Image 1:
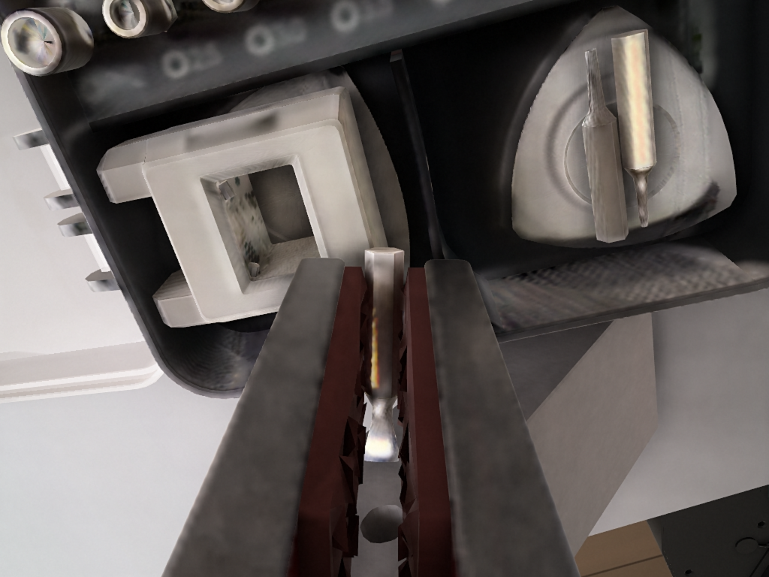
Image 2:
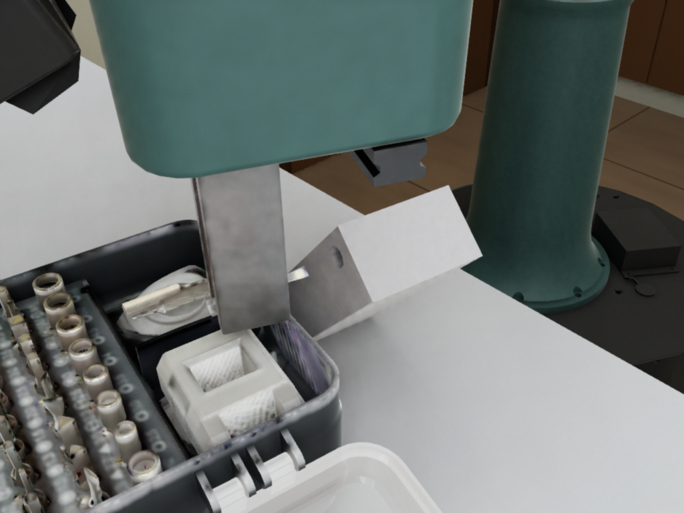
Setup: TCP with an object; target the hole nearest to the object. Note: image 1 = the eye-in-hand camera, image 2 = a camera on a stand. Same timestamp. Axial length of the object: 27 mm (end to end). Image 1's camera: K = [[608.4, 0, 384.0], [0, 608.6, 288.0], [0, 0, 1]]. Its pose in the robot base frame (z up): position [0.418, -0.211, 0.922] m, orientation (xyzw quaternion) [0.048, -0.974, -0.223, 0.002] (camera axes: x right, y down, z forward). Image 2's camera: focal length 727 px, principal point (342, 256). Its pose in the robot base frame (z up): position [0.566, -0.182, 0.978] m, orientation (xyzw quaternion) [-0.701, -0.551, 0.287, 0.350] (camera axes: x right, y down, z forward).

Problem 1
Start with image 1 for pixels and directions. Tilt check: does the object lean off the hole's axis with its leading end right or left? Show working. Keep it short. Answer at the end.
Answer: Leading end at (381, 460)
20 mm back along its center line: (383, 309)
If it were straight, that would be at (339, 327)
The difference has a component of 49.0 px right
At about 8.55 px/mm, that's 49.0 / 8.55 = 5.7 mm
Its tail end leans asin(5.7 / 20) = 17° that way, so its leading end points left
Answer: Left
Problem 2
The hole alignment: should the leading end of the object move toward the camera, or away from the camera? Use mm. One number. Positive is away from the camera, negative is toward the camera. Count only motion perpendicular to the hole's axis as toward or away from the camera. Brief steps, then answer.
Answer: Image 1: leading end at (381, 460), hole at (383, 523)
Image 2: leading end at (306, 270), hole at (336, 257)
Let g be the gap along the axis, d the offset away from image 1's camera, and s the offset to the right in image 1
s ≈ 2.2 mm
In image 1 it looks 7.1 mm out along the axis: 0.71 g + 0.71 d - 0.01 s = 7.1
In image 2 it looks 0.5 mm across the axis (down is positive): 0.9 d - 0.44 s = 0.5
Solving: g = 8.4 mm, d = 1.6 mm
Answer: -1.6
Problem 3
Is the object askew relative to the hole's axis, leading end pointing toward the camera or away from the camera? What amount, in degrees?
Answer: Toward, 9°
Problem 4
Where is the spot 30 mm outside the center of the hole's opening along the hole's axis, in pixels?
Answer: (319, 328)
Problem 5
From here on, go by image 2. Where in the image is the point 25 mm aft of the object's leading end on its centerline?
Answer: (217, 305)
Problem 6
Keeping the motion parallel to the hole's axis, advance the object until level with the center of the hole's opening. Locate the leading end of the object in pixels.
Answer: (333, 260)
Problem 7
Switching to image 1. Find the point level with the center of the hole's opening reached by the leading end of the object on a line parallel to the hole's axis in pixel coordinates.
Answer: (396, 508)
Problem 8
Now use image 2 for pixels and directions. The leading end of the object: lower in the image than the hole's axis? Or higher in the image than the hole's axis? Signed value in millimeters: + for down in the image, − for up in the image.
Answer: 0.5
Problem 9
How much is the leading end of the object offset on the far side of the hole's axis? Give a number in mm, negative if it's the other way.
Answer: 2.7
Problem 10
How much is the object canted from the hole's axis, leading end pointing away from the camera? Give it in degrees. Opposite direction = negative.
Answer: -19
